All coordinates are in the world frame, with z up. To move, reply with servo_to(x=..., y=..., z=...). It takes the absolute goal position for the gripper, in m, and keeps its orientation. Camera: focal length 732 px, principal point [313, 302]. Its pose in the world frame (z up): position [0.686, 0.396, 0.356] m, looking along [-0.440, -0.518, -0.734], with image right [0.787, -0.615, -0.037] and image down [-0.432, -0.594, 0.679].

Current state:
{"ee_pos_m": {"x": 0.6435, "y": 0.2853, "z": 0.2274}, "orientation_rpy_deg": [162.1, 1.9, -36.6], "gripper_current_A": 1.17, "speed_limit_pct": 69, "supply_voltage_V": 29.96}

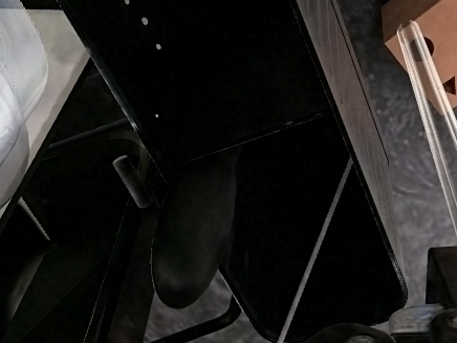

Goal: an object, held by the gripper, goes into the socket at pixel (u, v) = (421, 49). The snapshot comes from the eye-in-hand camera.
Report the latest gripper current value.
1.17 A
